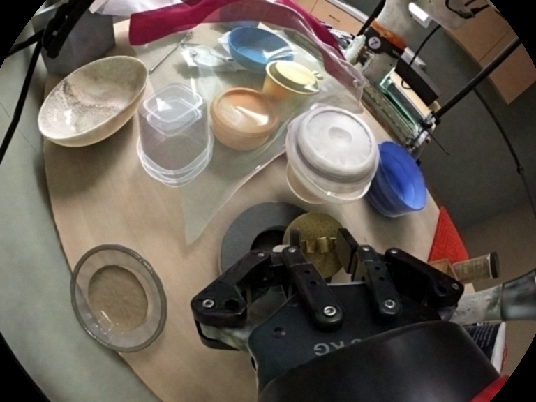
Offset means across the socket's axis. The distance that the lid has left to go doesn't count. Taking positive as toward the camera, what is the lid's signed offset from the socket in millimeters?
-26.1 mm
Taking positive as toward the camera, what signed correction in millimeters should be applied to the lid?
+26.1 mm
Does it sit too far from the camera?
Yes.
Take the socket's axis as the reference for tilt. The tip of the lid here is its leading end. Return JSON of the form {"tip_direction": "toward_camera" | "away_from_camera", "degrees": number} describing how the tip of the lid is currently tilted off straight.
{"tip_direction": "away_from_camera", "degrees": 21}
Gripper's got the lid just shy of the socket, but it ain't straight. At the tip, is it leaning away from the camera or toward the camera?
Away
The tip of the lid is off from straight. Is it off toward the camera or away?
away
